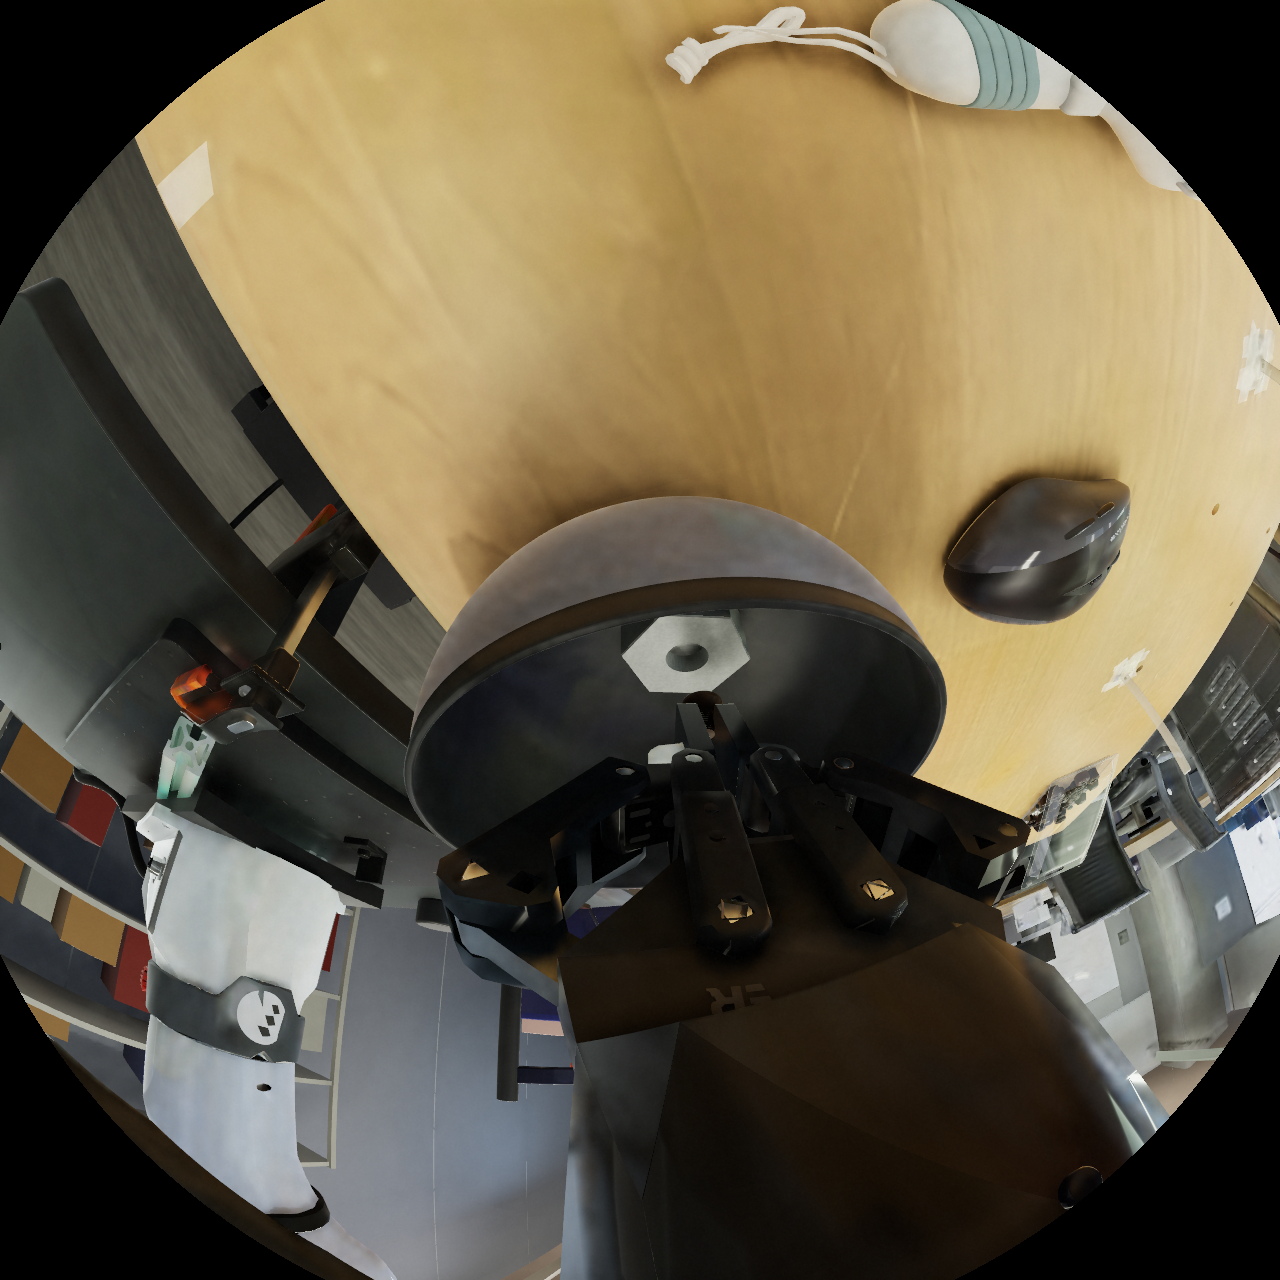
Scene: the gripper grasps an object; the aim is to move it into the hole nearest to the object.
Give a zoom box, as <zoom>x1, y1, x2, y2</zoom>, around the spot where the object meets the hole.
<zoom>630, 610, 770, 750</zoom>
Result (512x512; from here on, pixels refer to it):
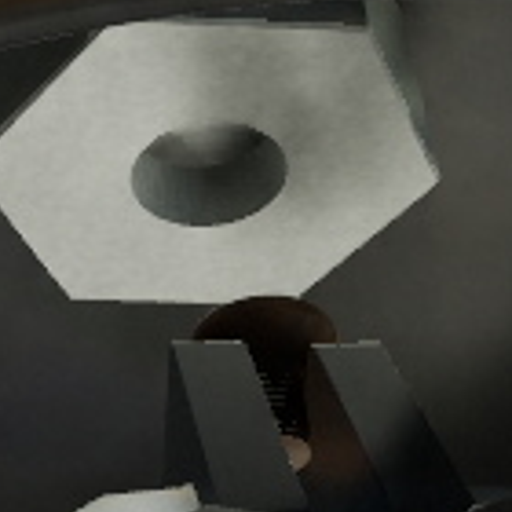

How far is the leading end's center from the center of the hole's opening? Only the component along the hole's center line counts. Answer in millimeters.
15.4 mm

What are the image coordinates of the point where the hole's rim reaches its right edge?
(287, 166)

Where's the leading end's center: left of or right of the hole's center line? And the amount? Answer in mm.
Right, 3.2 mm

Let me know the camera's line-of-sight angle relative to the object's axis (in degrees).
50°

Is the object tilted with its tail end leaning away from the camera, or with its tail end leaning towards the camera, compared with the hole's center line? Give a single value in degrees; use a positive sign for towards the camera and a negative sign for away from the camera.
+4

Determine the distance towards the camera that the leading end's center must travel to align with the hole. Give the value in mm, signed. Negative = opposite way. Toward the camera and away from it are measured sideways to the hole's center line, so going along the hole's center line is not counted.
+8.4

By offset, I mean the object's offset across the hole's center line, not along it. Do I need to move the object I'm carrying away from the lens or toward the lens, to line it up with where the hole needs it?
I need to move it toward the lens.

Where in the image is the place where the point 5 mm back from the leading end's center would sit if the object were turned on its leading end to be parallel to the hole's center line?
(266, 384)

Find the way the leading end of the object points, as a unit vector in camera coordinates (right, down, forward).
[-0.02, -0.67, 0.74]

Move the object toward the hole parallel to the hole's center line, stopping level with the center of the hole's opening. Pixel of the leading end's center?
(246, 224)

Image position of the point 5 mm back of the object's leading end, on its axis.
(266, 382)

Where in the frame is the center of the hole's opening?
(209, 175)
